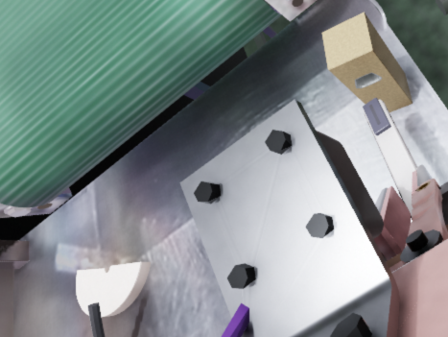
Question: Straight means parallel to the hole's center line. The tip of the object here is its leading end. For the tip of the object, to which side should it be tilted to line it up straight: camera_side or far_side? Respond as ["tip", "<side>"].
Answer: ["tip", "camera_side"]
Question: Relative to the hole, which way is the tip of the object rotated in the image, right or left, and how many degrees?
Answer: Left, 10 degrees
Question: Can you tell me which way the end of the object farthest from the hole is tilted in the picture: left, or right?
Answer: Right
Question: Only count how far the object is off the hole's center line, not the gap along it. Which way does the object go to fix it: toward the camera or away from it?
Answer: Away from the camera, 3 mm.
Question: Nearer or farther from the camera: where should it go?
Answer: farther
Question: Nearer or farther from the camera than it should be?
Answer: nearer
